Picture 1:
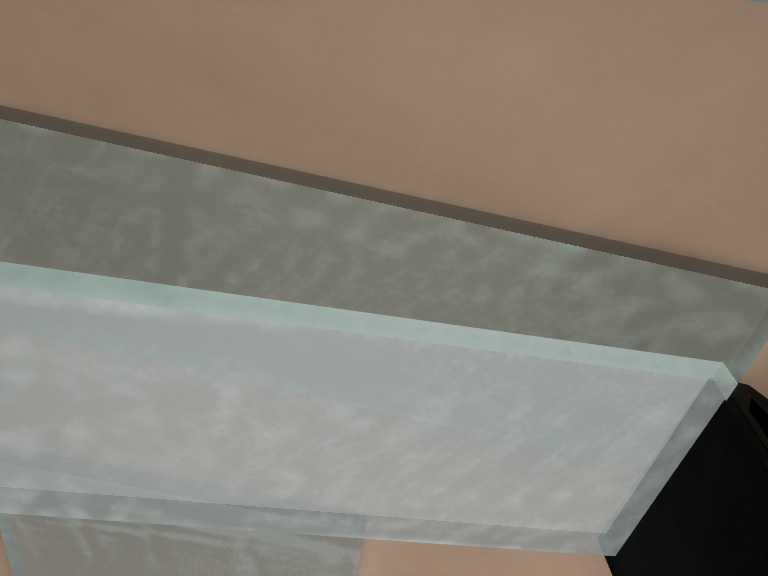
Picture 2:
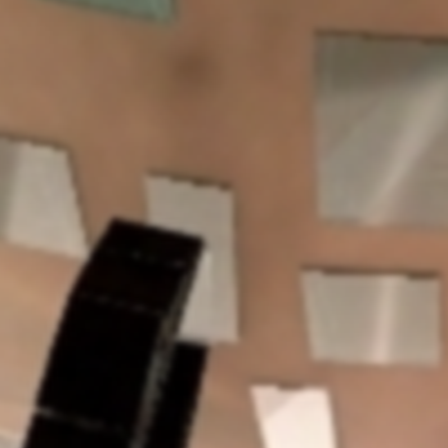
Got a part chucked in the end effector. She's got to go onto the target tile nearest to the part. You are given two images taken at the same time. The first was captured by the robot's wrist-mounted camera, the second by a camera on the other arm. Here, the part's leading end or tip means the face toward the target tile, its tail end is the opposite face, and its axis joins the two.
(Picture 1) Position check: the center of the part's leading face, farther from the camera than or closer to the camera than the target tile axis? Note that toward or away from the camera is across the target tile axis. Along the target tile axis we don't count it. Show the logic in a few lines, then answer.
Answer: Picture 1: leading end at [300, 416], target tile at [341, 309]
Picture 2: leading end at [171, 287], target tile at [193, 266]
Let g be the gap along the axis, d the offset away from picture 1's camera, and s the offset to the right in picture 1
s ≈ -0.8 mm
In picture 1 it looks 11.0 mm out along the axis: 0.62 g + 0.79 d + 0.01 s = 11.0
In picture 2 it looks -4.3 mm across the axis (right is positive): -0.99 d + 0.14 s = -4.3
Solving: g = 12.4 mm, d = 4.2 mm
Final answer: farther
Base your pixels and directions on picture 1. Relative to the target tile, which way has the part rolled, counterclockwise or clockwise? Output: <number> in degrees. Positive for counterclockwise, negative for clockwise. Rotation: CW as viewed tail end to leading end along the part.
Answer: -4
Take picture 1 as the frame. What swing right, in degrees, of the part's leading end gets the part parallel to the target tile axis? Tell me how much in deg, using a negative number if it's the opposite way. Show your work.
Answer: Leading end at [300, 416]
10 mm back along its center line: [300, 501]
If it were straight, that would be at [273, 500]
The difference has a component of 26.1 px right
At about 11.78 px/mm, that's 26.1 / 11.78 = 2.2 mm
Its tail end leans asin(2.2 / 10) = 13° that way, so its leading end points left
Final answer: 13
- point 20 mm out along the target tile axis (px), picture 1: [299, 450]
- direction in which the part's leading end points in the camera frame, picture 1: [-0.10, -0.58, 0.81]
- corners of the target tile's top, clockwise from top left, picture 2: [143, 173], [233, 189], [239, 344], [160, 330]
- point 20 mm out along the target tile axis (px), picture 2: [178, 308]
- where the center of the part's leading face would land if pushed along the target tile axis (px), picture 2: [181, 262]
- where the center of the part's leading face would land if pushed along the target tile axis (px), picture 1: [325, 336]
